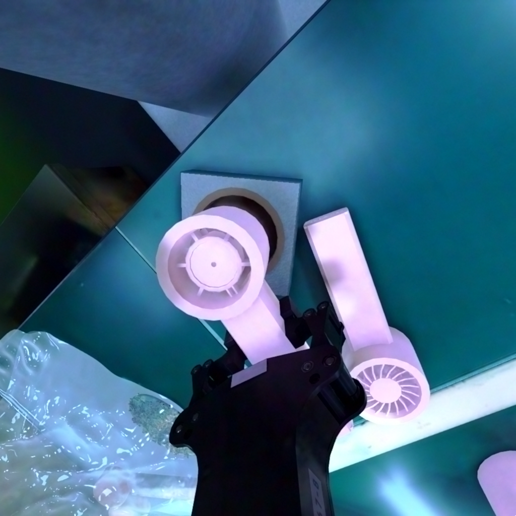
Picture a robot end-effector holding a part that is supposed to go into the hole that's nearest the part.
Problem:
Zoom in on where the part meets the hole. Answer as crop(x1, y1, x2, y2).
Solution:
crop(180, 170, 340, 330)
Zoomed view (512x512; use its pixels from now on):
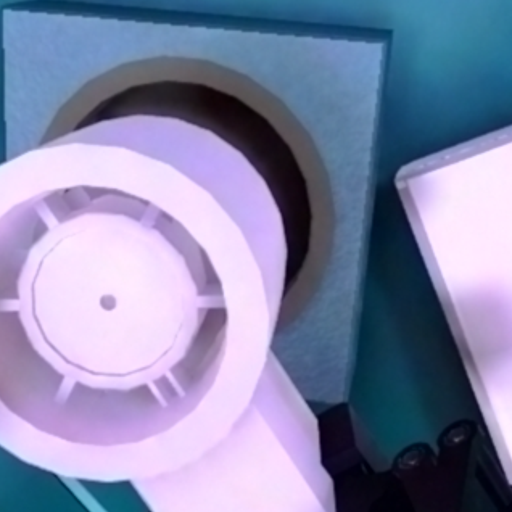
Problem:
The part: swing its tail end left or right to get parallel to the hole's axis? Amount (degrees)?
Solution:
left, 5°
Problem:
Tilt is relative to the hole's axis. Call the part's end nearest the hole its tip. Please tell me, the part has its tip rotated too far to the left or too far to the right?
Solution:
Too far to the left.
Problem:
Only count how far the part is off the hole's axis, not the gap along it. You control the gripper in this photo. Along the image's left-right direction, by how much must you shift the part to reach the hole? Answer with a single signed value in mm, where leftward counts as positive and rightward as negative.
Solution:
+0.6 mm
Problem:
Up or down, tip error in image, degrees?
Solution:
Down 4°
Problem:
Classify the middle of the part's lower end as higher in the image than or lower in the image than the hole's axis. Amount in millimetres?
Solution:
lower, 1.1 mm
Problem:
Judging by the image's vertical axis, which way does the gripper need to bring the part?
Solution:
Up
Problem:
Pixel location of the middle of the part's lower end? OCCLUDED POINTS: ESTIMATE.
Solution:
(149, 253)
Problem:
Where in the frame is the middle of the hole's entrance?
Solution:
(178, 216)
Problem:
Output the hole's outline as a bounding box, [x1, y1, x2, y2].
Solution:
[51, 80, 311, 340]
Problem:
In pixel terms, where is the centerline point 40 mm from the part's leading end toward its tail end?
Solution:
(104, 307)
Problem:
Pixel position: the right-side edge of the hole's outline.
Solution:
(311, 223)
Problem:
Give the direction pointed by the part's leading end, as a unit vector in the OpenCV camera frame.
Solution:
[0.11, -0.27, 0.96]
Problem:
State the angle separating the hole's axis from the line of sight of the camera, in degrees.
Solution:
22°
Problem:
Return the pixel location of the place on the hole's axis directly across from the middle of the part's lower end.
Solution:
(146, 249)
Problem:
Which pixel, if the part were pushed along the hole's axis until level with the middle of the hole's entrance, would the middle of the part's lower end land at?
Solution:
(180, 220)
